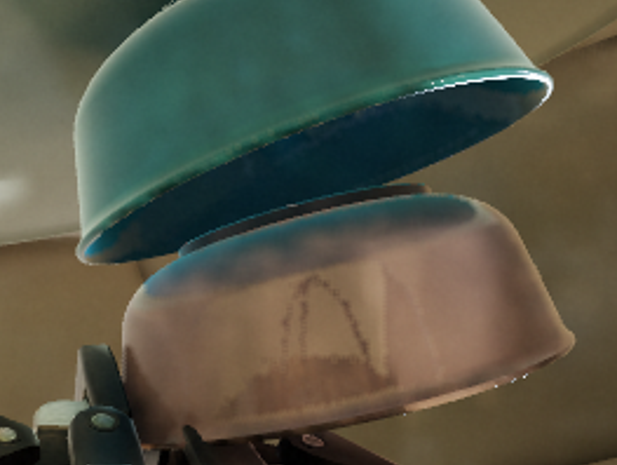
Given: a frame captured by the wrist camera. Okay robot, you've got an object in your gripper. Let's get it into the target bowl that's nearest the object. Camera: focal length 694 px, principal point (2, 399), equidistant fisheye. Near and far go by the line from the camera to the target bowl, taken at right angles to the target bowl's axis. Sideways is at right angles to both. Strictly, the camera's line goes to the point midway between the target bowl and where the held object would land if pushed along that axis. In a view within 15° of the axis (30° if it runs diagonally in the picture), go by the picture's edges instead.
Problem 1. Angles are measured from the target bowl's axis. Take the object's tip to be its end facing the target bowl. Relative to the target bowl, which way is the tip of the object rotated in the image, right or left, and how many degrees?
Right, 5 degrees
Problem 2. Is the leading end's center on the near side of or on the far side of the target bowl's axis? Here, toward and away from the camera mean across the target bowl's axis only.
Far side
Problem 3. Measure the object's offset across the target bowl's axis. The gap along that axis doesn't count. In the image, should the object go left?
No
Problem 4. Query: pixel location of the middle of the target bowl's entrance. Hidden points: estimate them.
(318, 179)
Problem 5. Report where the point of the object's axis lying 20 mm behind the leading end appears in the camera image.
(325, 300)
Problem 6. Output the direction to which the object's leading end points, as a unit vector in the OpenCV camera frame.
[-0.24, -0.97, -0.03]
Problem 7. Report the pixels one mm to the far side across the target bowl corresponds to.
0.6
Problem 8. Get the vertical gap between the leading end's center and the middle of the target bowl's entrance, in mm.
6
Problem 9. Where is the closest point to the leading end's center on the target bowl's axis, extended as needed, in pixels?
(328, 205)
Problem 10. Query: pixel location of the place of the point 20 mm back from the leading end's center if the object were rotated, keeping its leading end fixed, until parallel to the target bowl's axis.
(331, 298)
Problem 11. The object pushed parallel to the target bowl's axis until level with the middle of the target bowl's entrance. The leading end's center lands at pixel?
(294, 195)
